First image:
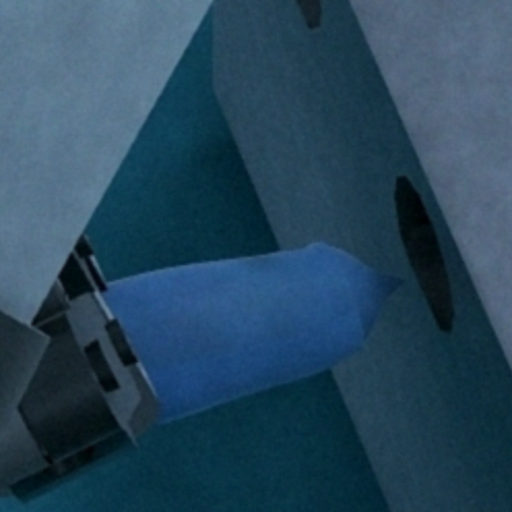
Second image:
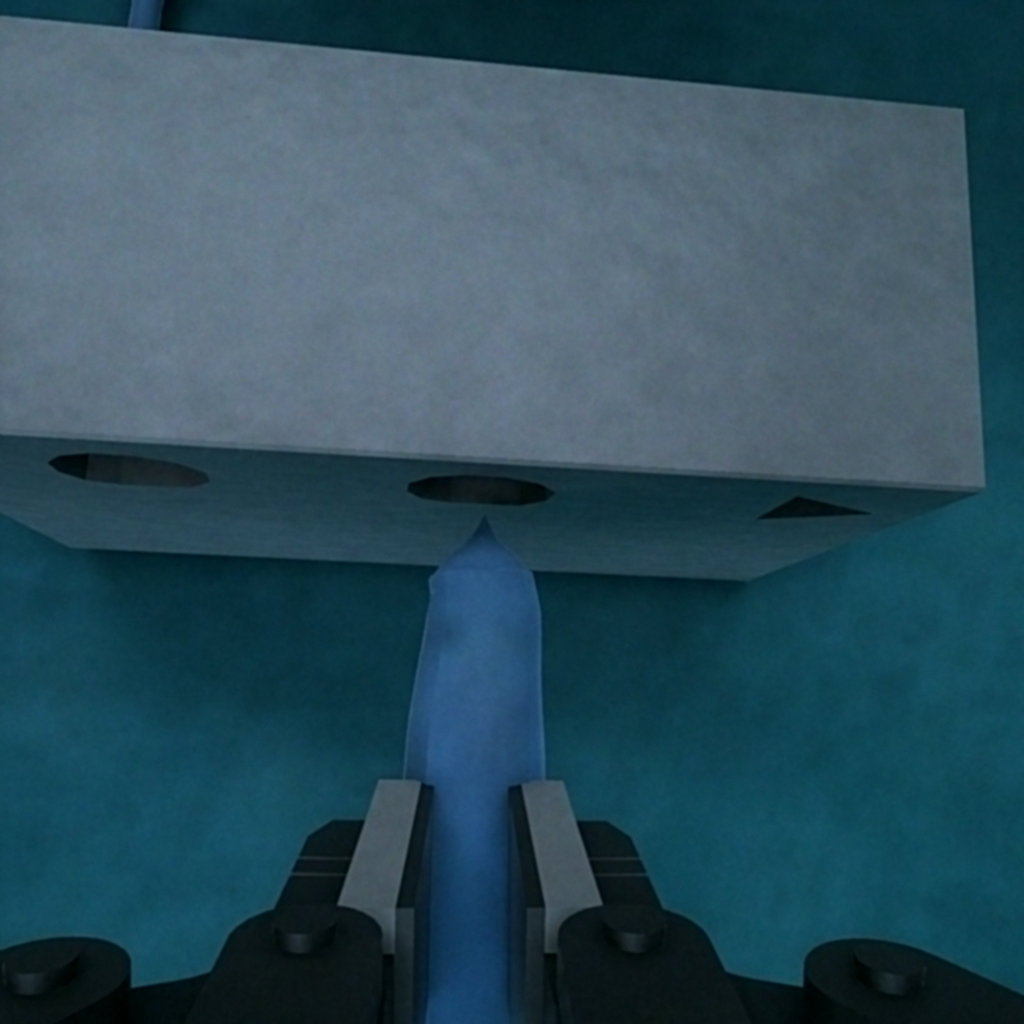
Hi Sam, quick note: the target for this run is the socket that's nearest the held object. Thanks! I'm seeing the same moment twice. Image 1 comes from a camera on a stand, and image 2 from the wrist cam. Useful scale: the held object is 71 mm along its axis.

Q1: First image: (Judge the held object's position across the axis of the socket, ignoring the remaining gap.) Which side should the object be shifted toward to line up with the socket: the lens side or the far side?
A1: the lens side
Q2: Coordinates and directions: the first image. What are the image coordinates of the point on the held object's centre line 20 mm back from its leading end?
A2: (242, 324)
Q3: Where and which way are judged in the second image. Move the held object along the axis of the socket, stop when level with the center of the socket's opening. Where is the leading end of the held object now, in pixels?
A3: (485, 496)
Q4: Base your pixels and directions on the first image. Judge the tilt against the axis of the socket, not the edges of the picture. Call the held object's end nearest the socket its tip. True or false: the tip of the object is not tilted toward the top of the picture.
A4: True
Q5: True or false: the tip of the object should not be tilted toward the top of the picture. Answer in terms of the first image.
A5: False
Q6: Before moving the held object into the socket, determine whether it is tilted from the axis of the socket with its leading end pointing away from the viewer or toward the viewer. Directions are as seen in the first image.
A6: away
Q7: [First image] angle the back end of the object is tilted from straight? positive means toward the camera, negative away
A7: +2°
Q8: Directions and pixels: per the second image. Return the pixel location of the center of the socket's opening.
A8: (480, 492)
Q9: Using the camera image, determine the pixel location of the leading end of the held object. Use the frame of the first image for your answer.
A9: (407, 279)
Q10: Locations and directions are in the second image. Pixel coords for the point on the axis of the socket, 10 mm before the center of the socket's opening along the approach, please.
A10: (477, 569)
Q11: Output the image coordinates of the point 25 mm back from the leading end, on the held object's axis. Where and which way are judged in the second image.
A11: (476, 707)
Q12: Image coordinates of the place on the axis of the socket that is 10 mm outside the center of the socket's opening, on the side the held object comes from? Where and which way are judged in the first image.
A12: (341, 280)
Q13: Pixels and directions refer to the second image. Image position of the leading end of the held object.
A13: (484, 513)
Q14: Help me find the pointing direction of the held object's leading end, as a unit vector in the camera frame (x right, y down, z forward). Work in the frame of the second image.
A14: [0.04, -0.97, 0.25]
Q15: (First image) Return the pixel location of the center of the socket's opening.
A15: (424, 255)
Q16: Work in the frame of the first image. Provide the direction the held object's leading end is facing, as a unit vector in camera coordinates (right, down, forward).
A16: [0.93, -0.25, 0.25]
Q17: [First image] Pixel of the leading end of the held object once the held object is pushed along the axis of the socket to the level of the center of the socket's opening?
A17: (425, 274)
